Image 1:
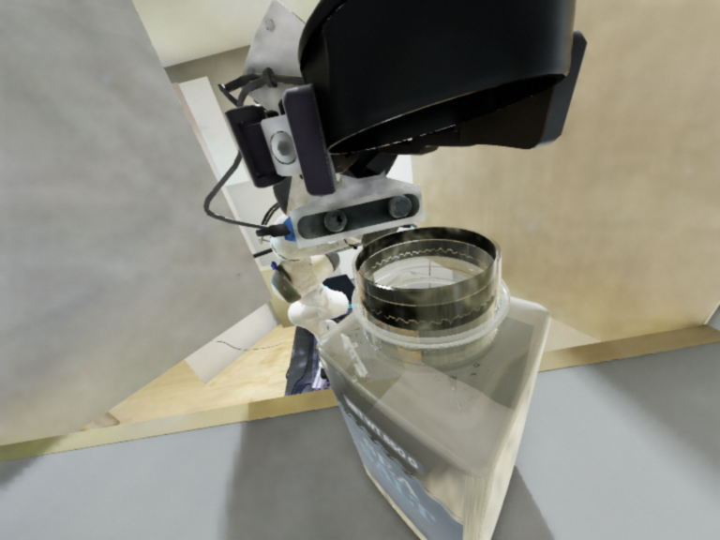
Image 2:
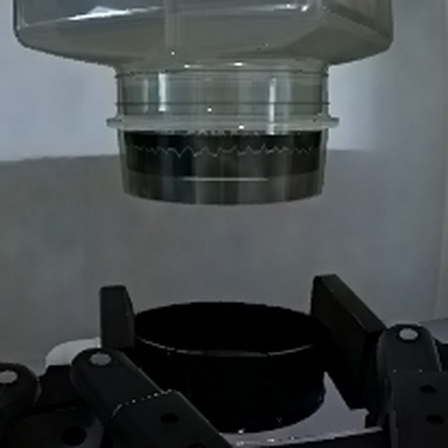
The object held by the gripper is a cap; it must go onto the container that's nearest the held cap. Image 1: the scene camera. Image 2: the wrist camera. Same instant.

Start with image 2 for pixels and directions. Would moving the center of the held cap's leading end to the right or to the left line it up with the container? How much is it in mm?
Left, 2 mm
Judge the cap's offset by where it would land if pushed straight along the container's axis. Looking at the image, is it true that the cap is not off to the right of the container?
No
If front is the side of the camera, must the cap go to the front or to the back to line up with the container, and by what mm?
To the front, 5 mm.
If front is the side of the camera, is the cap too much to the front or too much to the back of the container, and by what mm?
Too much to the back, 5 mm.
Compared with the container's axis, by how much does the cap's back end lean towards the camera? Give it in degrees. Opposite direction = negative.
5.6
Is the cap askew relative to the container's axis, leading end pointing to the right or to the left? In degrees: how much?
Right, 0.4°
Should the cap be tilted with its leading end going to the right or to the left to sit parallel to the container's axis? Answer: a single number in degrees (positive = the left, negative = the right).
0.4
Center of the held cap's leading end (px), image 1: (425, 125)
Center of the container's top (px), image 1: (419, 251)
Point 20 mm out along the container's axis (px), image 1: (414, 192)
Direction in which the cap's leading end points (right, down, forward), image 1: [0.24, 0.89, 0.38]
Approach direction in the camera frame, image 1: [0.20, 0.86, 0.47]
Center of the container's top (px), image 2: (222, 188)
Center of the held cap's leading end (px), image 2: (227, 324)
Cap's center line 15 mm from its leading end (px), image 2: (224, 378)
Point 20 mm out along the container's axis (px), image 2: (221, 268)
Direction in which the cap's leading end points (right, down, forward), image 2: [0.00, -1.00, -0.04]
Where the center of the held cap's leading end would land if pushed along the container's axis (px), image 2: (230, 185)
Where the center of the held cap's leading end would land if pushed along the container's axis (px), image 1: (432, 253)
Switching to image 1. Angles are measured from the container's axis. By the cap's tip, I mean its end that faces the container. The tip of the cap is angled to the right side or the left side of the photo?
It is angled to the right side.
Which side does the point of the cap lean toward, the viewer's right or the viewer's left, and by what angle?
The viewer's right, 3.3°
